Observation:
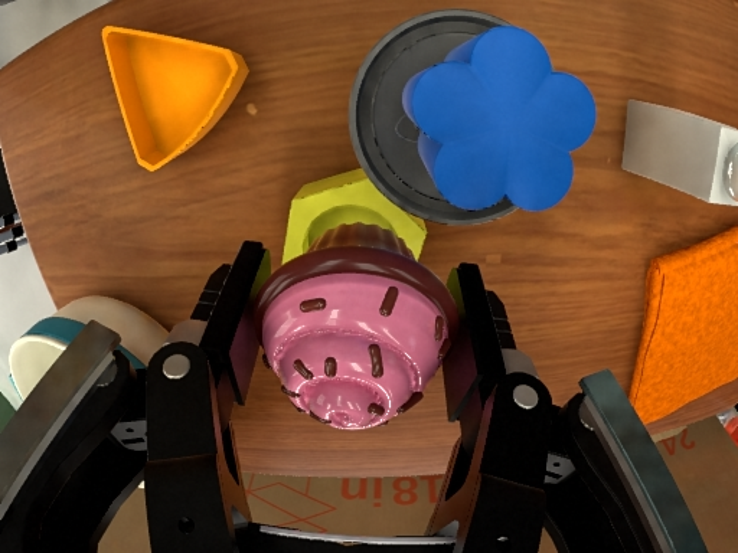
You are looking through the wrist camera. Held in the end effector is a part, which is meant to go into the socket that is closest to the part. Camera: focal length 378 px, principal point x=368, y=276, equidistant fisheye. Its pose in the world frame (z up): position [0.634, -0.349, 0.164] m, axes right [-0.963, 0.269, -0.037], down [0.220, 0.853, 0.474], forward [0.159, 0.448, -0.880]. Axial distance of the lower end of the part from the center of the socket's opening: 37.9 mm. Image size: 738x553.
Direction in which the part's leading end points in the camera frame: [0.03, -0.66, 0.75]

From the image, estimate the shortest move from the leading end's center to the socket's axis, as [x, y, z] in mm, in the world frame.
[9.2, 10.4, 0.0]

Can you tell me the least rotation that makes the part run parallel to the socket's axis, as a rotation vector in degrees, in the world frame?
[12, -3, 0]

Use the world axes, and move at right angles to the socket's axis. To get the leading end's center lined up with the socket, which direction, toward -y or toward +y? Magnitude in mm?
10 mm +y
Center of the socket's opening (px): x=350, y=251

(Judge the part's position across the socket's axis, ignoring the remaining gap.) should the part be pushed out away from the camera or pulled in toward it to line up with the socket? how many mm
pushed out away from the camera, 13 mm
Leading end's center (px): x=360, y=266
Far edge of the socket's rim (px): x=344, y=294
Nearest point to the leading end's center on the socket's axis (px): x=341, y=301
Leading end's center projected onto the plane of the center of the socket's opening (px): x=365, y=223
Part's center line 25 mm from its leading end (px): x=355, y=330

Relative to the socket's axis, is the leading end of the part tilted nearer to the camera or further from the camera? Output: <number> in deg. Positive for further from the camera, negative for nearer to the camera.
-12.6

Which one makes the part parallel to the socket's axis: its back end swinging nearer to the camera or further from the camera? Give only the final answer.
Nearer

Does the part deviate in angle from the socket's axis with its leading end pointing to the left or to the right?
Left

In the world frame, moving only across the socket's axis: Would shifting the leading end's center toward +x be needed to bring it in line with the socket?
Yes
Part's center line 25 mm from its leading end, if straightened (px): x=354, y=313
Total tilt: 12.9°
